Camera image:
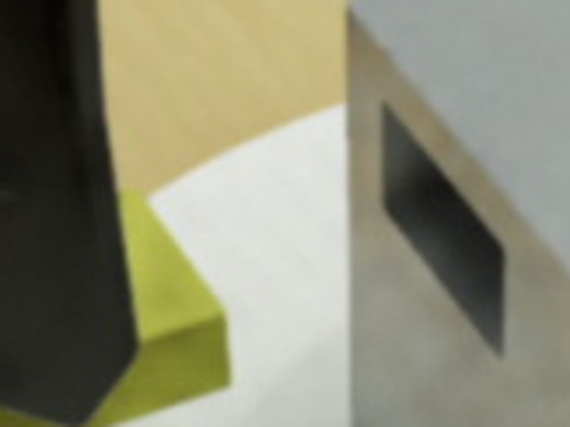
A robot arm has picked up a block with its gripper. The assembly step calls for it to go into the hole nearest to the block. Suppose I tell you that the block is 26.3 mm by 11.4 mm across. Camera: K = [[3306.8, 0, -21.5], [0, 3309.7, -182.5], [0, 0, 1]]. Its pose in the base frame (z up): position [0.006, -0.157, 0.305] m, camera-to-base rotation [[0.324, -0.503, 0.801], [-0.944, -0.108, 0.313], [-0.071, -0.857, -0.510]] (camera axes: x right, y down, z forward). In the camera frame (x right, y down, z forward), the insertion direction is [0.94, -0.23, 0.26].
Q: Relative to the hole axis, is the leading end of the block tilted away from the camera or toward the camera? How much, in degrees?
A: 1 deg toward

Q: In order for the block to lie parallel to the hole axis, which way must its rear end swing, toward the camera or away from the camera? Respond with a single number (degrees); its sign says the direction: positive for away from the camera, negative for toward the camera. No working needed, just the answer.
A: -1

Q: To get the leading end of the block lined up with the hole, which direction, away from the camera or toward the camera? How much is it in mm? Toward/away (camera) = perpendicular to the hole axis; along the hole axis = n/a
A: 0.8 mm away

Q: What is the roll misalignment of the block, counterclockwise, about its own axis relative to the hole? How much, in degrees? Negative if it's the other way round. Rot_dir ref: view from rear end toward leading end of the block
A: 2

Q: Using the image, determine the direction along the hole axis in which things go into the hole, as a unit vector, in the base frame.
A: [0.62, -0.78, 0.00]

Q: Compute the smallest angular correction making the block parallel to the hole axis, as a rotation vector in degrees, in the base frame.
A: [1, 1, -1]

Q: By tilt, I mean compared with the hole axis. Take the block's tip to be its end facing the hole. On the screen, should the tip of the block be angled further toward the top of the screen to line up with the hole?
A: No

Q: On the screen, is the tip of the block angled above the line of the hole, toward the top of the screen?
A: Yes

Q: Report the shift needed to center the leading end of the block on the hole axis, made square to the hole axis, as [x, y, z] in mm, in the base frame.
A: [-0.5, -0.4, -2.0]

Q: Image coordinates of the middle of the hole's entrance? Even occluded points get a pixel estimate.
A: [441, 227]

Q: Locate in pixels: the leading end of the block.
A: [184, 283]

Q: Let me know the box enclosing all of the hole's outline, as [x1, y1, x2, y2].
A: [381, 97, 505, 364]

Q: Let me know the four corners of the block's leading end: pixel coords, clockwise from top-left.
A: [136, 182], [228, 309], [235, 389], [144, 260]

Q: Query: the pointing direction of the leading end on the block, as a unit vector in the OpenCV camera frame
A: [0.93, -0.26, 0.25]

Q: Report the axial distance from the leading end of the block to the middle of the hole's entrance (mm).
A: 32.2

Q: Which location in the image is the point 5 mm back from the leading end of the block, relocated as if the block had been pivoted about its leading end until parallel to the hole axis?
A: [144, 295]

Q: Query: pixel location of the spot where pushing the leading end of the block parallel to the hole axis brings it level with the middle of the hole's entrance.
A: [438, 210]

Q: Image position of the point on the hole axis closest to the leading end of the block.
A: [187, 301]
